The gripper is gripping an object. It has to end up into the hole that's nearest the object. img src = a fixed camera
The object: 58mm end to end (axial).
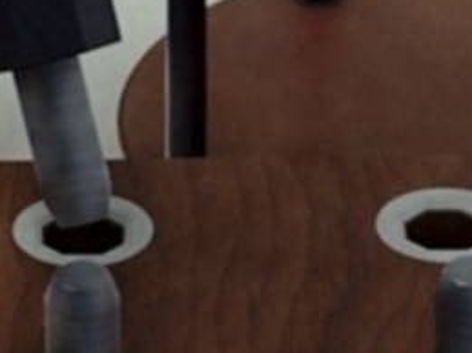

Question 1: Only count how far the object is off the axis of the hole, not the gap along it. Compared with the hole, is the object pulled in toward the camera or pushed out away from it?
Pulled in

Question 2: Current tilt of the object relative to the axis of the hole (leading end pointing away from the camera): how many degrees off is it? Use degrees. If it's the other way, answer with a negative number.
-26

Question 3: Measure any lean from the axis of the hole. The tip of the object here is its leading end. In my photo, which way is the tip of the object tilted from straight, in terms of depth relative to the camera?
Toward the camera

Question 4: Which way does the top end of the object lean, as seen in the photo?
Left

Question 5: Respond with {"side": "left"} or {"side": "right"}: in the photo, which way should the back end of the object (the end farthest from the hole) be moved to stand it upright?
{"side": "right"}

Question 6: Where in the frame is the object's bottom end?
(84, 222)

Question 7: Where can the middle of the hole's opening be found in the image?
(83, 229)

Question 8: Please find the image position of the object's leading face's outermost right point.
(112, 215)

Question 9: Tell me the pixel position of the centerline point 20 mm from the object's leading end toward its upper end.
(50, 86)

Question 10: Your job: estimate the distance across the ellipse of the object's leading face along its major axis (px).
58

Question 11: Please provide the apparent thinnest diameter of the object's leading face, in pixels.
5

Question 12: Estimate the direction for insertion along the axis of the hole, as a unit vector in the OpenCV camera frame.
[0.03, 0.85, 0.53]

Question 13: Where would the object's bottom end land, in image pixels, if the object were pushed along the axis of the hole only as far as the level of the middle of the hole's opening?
(84, 236)

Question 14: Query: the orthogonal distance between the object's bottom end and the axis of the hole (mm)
2
